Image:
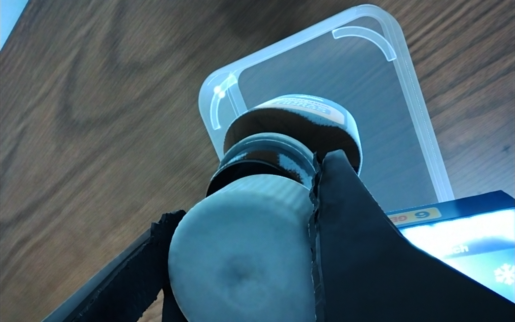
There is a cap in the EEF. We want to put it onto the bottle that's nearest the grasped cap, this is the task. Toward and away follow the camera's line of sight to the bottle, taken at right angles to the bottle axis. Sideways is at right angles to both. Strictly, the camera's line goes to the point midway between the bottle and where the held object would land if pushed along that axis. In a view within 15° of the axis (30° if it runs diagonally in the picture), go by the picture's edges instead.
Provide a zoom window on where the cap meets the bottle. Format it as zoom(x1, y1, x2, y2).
zoom(160, 42, 440, 322)
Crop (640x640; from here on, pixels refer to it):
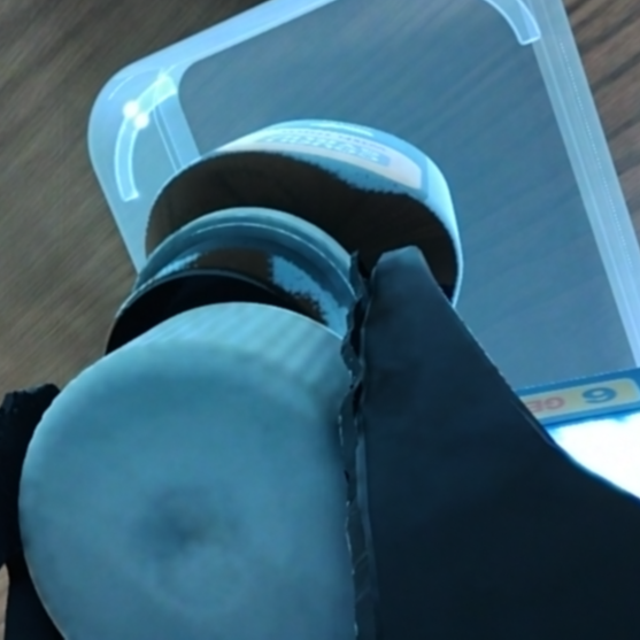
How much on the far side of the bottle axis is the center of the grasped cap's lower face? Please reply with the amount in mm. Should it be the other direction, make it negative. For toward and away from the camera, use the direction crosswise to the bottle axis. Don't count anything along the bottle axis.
1
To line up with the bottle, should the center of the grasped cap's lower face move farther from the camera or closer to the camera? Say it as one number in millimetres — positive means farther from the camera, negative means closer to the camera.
-1
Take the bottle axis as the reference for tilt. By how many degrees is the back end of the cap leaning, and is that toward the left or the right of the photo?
5°, toward the left.
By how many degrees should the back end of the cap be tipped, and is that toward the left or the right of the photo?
5°, toward the right.
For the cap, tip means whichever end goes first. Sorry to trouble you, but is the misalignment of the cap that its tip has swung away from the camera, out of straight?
Yes
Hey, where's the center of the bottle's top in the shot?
(214, 389)
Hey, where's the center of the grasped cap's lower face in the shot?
(246, 465)
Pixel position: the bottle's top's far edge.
(167, 483)
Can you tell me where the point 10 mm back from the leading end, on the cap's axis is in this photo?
(213, 513)
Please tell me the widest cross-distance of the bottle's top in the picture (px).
251
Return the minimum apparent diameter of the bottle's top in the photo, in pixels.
220
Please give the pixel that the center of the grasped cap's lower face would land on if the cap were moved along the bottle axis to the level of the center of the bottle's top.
(262, 430)
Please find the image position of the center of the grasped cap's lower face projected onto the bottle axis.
(194, 421)
